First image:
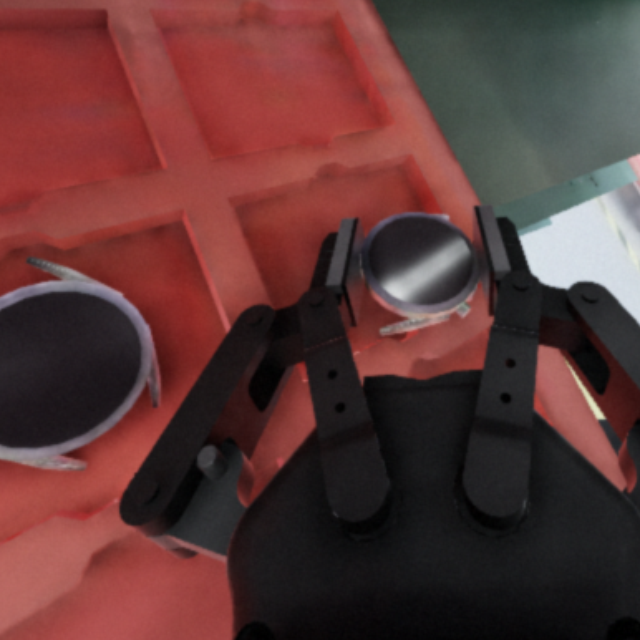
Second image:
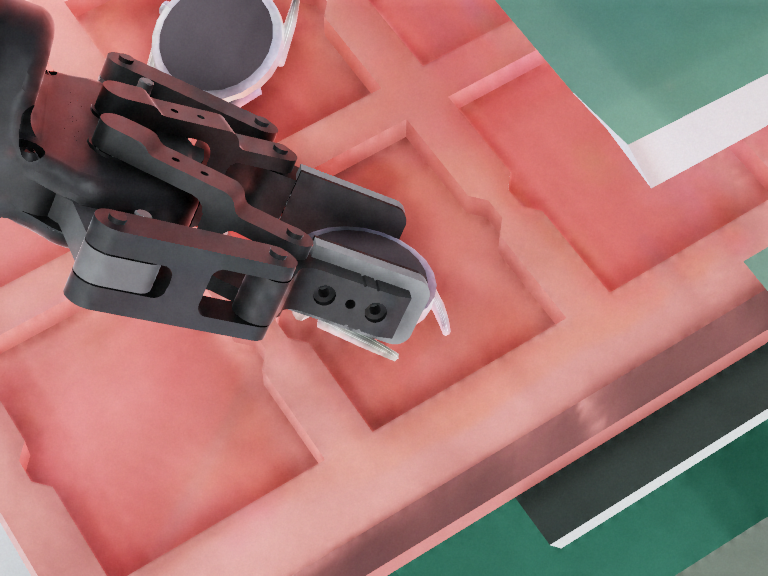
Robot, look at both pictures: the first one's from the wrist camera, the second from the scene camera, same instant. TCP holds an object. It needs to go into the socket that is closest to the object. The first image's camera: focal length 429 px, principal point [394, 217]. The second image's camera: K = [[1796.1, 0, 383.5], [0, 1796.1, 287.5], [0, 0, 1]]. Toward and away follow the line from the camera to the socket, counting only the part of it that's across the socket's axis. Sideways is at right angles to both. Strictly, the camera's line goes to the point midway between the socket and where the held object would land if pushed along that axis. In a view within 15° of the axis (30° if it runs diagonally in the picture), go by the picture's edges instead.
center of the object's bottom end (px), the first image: [416, 271]
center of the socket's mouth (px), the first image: [367, 247]
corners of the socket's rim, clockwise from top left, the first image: [222, 187], [408, 145], [485, 295], [307, 394]
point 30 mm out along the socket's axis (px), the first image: [399, 219]
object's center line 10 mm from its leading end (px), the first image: [420, 258]
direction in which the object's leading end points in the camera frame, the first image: [-0.10, 0.62, 0.78]
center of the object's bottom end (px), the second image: [356, 297]
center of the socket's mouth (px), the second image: [390, 267]
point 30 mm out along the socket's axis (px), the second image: [391, 216]
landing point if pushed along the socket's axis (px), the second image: [356, 315]
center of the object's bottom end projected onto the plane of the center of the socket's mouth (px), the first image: [403, 279]

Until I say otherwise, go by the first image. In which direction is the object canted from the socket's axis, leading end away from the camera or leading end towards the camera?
away

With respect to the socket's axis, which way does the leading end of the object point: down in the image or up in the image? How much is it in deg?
23 degrees down

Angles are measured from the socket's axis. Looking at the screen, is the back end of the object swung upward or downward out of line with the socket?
upward

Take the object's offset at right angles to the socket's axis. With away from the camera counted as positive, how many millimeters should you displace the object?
-5.4 mm

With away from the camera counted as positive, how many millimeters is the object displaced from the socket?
5.4 mm

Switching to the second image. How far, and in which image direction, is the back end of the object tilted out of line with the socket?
11° to the right

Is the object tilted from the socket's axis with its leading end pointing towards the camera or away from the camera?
towards
